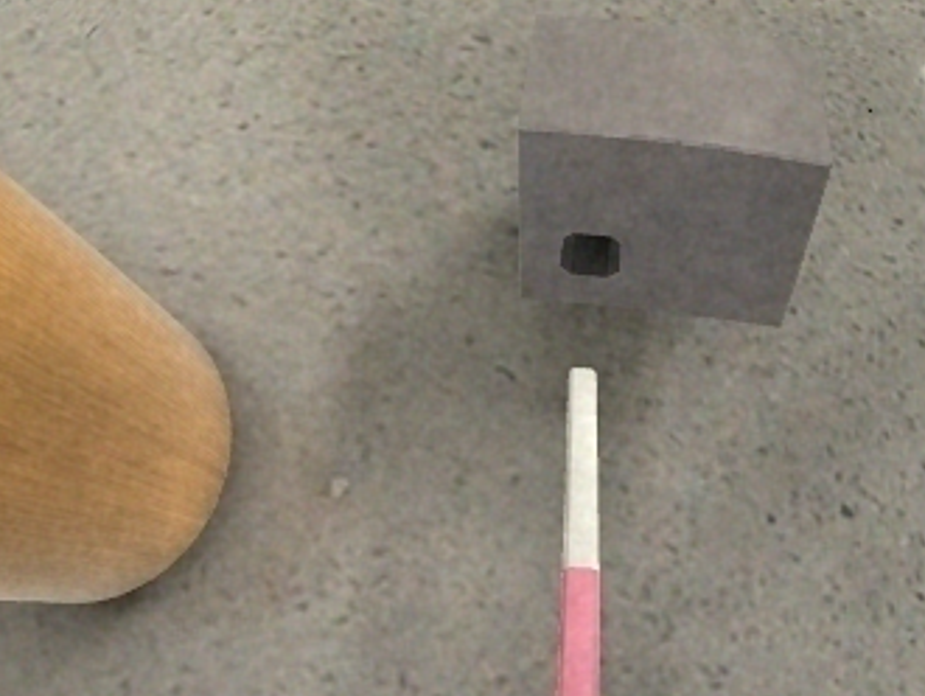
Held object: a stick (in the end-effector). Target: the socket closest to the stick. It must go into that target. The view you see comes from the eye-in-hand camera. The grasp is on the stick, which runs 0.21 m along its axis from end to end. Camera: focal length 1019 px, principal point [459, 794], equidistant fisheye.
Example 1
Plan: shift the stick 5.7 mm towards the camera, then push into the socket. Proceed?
Not yet. Tilt the stick's rear end 4° left, pivoting on its leading end. Then make that move, and slide it straight in.
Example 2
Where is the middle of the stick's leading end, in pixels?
[582, 373]
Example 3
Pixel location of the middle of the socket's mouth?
[590, 255]
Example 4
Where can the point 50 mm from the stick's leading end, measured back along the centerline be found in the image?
[578, 633]
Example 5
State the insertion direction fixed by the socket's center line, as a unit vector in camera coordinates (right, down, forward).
[0.12, -0.96, 0.25]
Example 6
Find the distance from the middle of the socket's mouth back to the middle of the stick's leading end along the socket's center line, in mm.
24.1 mm
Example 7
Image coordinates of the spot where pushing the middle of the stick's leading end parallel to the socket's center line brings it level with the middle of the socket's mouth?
[590, 276]
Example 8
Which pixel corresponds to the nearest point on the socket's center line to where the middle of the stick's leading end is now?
[582, 352]
